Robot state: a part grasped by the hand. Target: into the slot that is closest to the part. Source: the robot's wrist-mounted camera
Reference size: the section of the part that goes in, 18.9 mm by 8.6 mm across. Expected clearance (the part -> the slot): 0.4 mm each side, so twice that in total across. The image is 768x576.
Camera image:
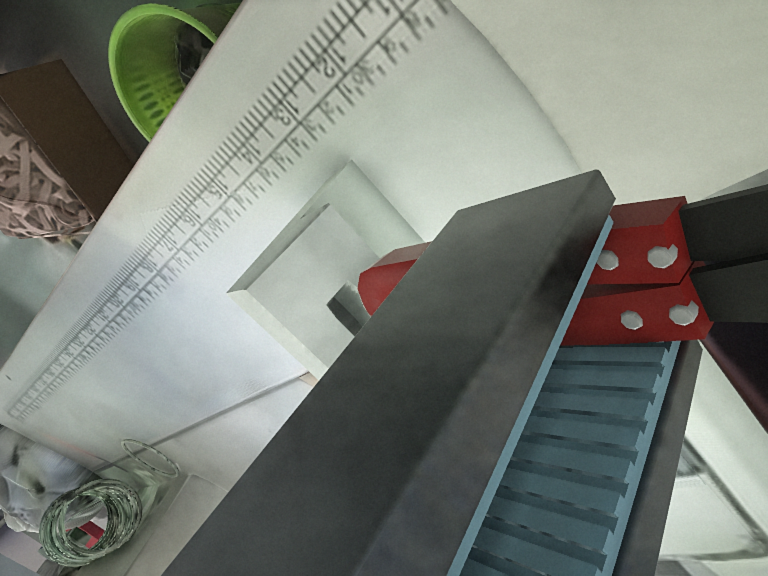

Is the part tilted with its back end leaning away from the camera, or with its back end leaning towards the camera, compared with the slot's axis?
Away
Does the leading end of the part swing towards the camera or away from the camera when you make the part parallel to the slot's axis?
Away
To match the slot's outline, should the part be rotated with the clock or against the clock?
against
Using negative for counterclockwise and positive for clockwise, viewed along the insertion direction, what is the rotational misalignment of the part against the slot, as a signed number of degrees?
+12.9°
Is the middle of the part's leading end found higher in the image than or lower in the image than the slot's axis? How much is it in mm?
Higher, 5 mm
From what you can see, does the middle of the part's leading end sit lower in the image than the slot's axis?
No
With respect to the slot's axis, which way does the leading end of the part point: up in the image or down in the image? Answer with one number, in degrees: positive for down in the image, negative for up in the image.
1.9
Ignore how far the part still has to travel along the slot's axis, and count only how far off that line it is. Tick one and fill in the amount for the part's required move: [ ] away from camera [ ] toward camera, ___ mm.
Away from camera, 2 mm
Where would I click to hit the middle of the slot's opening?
(364, 319)
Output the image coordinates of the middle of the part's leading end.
(376, 299)
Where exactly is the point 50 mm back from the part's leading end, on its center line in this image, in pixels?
(573, 279)
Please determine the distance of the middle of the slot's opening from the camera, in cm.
12.9 cm
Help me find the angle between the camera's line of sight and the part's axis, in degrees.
36.4°
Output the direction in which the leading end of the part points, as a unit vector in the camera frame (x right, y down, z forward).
[-0.60, 0.07, 0.80]
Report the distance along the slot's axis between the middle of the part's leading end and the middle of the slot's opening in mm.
12 mm
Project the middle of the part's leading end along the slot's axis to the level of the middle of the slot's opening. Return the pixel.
(356, 300)
